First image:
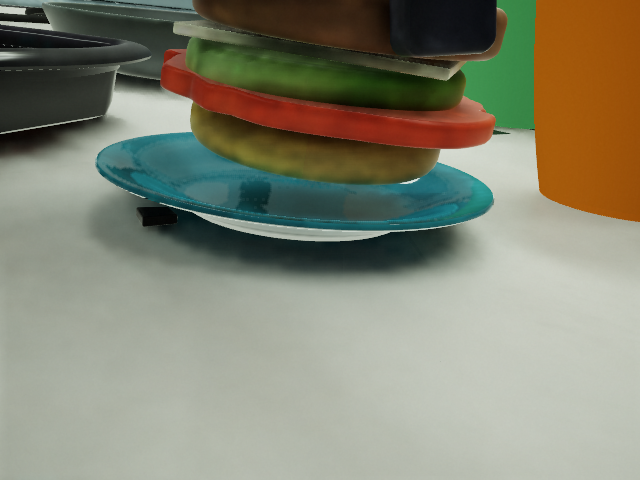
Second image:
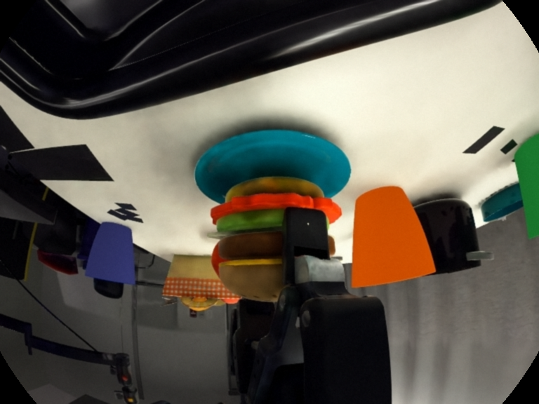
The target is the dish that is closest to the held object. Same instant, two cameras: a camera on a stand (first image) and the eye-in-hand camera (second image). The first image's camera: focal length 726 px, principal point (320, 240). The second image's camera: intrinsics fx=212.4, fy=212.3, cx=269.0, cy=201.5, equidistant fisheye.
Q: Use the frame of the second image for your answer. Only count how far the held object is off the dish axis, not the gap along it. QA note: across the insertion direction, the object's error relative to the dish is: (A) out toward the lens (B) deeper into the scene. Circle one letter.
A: B
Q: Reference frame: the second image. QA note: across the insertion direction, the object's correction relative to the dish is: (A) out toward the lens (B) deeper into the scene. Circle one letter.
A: A
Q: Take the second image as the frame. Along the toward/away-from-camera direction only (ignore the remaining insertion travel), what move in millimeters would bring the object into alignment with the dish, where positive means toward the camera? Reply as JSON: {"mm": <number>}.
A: {"mm": 4}
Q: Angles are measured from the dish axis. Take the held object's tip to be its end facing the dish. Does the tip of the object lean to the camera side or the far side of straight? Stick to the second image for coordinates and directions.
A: It leans to the camera side, by 4°.
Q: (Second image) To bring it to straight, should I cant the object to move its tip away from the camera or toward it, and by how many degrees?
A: Tip away from the camera, 4°
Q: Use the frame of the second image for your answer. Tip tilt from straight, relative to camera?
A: 4° toward the camera.
